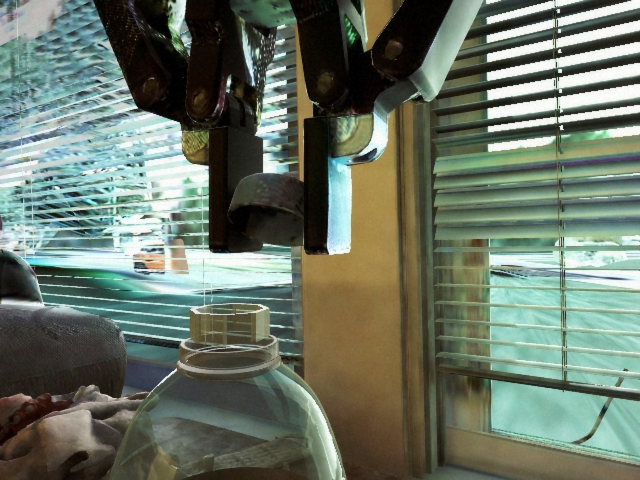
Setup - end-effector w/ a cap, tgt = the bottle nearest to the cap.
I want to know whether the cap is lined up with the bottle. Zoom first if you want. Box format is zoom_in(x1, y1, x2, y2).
zoom_in(120, 140, 420, 440)
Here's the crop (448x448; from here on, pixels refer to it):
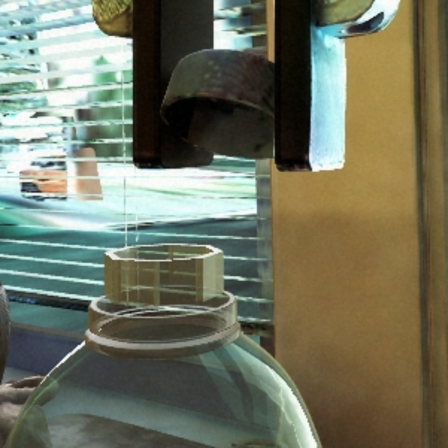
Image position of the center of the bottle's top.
x=164, y=251
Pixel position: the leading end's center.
x=227, y=129
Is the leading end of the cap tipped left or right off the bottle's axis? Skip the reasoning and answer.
Left
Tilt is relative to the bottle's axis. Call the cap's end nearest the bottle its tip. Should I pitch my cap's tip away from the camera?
Yes.
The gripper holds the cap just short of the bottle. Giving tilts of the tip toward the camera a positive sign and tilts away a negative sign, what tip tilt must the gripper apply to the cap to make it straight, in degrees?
-24°
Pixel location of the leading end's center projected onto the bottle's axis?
x=163, y=129
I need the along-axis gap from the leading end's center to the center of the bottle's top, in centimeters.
2.25 cm
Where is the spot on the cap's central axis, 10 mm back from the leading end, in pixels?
x=238, y=86
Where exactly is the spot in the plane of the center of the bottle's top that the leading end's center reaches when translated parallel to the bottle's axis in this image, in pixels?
x=228, y=245
